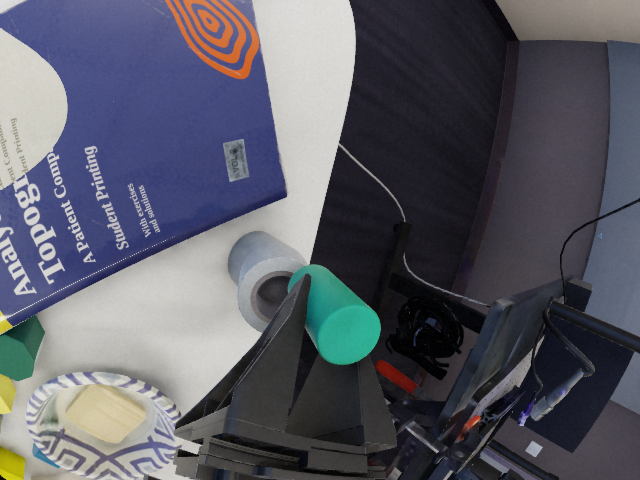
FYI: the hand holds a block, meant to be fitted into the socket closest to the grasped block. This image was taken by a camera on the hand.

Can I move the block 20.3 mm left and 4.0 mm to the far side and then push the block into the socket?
No. Tilt the block's tail end 4.4° left, pivoting on its leading end. Then make that move, and slide it straight in.
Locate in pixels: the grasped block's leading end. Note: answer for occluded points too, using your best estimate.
(311, 287)
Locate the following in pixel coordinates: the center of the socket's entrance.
(280, 299)
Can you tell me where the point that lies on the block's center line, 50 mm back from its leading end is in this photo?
(342, 324)
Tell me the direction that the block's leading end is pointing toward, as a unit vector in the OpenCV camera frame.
[-0.30, -0.19, 0.94]
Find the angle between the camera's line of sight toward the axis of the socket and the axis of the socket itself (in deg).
22.9°
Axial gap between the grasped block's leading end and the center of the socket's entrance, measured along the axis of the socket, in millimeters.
10.9 mm
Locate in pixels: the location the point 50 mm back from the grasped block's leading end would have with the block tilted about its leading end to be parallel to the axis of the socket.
(333, 325)
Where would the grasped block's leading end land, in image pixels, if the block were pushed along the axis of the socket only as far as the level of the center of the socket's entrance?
(308, 281)
